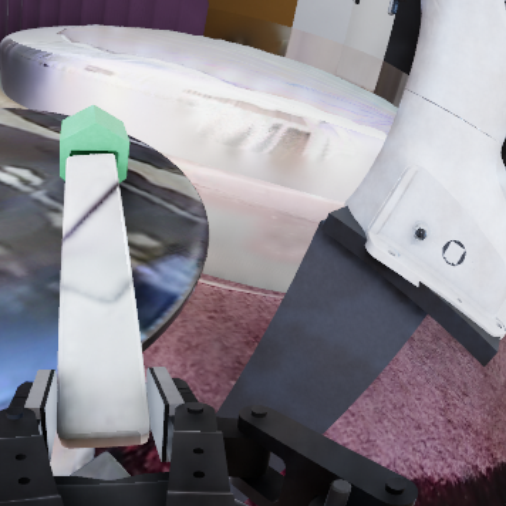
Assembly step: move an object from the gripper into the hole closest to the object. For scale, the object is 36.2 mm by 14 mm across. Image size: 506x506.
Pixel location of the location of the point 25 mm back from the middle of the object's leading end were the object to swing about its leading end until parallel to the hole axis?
x=91, y=175
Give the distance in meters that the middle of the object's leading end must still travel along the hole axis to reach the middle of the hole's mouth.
Can't tell exactly at this size: probably 0.0000 to 0.0170 m. A closer look would settle it.
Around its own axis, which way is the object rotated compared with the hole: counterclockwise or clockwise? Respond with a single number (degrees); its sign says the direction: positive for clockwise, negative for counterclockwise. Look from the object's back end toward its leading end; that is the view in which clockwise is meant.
-6
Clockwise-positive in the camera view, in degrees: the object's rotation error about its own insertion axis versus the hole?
-6°
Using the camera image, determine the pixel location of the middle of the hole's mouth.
x=94, y=159
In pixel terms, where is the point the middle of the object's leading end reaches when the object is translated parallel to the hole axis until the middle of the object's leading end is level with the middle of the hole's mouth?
x=90, y=159
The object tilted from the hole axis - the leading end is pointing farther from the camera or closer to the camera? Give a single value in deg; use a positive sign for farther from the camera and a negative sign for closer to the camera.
-5
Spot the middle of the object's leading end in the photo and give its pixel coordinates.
x=91, y=161
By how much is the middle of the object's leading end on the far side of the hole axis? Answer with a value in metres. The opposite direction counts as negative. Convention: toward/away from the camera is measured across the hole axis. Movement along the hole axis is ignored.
-0.0001
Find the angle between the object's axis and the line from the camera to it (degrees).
29
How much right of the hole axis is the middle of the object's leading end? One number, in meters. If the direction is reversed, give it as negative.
-0.0024
